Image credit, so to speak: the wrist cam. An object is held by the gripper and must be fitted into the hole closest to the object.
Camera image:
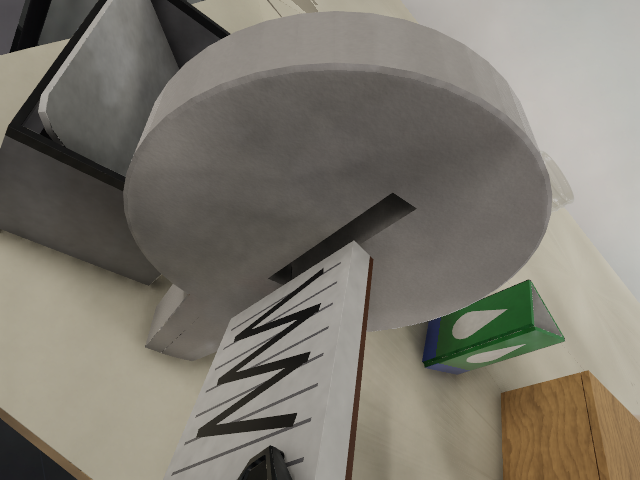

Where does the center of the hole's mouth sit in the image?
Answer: (333, 247)

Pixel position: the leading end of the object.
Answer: (295, 291)

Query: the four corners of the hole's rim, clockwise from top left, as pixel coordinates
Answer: (267, 278), (392, 192), (417, 208), (290, 288)

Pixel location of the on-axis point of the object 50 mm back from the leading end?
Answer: (254, 437)

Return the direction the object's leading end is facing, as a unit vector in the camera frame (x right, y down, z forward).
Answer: [0.16, -0.60, 0.78]

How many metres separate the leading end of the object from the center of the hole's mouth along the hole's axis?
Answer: 0.0092 m

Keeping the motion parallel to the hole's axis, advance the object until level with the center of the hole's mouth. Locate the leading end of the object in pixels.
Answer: (297, 267)

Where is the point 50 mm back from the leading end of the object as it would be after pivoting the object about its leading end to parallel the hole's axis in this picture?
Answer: (284, 460)

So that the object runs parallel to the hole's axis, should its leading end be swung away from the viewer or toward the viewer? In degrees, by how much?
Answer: Toward, 15.5°

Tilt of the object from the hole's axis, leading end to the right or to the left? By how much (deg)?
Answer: Right, 7.9°

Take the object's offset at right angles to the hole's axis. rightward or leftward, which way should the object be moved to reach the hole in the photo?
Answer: rightward

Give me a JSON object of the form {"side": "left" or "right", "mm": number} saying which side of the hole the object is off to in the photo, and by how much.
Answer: {"side": "left", "mm": 11.5}

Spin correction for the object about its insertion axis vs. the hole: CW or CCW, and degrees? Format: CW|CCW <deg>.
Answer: CCW 4.9

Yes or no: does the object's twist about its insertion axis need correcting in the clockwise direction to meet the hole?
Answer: No

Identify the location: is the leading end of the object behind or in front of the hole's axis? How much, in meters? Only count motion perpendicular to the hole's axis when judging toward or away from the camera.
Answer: Behind, 0.0126 m

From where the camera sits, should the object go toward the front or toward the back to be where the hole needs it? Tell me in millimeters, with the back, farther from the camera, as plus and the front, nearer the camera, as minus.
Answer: -12.6 mm
